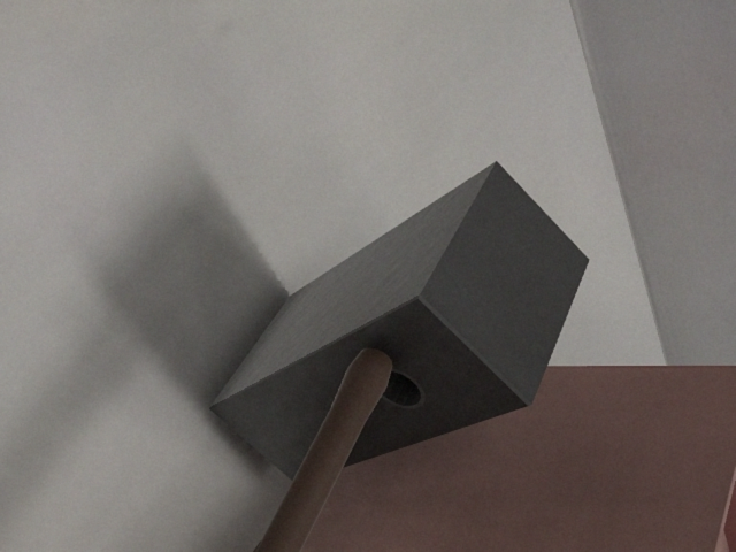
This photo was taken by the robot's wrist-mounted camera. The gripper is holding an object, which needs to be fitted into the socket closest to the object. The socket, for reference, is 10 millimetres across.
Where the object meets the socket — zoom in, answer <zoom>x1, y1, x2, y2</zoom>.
<zoom>230, 230, 520, 520</zoom>
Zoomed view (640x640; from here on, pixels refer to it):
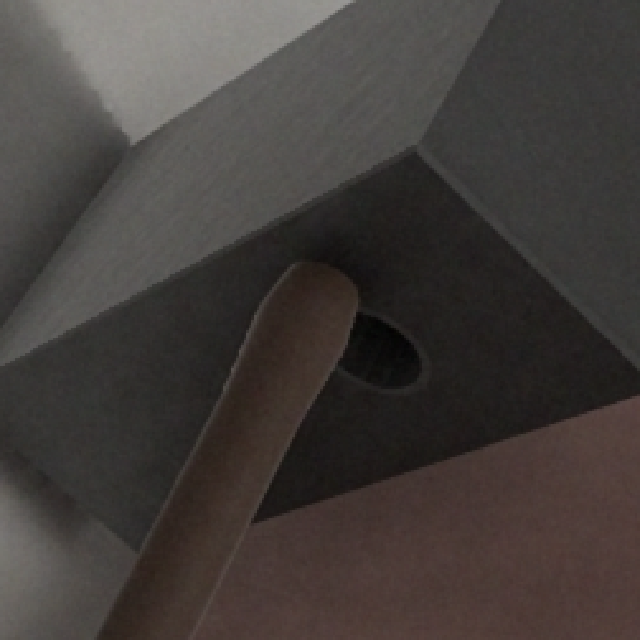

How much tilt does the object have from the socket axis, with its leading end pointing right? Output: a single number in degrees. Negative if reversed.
-2

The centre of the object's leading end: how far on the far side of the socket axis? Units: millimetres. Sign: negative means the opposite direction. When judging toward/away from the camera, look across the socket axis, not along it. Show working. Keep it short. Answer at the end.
Leading end at (323, 286), socket at (370, 350)
Gap along the axis ≈ 1.5 mm
Pushed straight in, it lands at (330, 274)
Its miss has a component of 45.9 px towards the camera
Scale that way ≈ 6.39 px/mm
Offset = 45.9 / 6.39 = 7.2 mm
Answer: -7.2

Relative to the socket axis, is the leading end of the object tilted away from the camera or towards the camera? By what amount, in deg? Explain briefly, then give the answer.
Leading end at (323, 286)
30 mm back along its center line: (177, 570)
If it were straight, that would be at (164, 559)
The difference has a component of 3.3 px away from the camera
At about 5.76 px/mm, that's 3.3 / 5.76 = 0.6 mm
Its rear end leans asin(0.6 / 30) = 1° that way, so its leading end points towards the camera
Answer: 1° towards

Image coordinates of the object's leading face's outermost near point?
(334, 265)

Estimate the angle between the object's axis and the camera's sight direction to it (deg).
56

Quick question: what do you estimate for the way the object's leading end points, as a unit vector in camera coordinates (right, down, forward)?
[0.39, -0.68, 0.63]

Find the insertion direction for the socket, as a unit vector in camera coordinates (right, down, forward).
[0.42, -0.65, 0.64]

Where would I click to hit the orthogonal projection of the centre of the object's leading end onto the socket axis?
(364, 362)
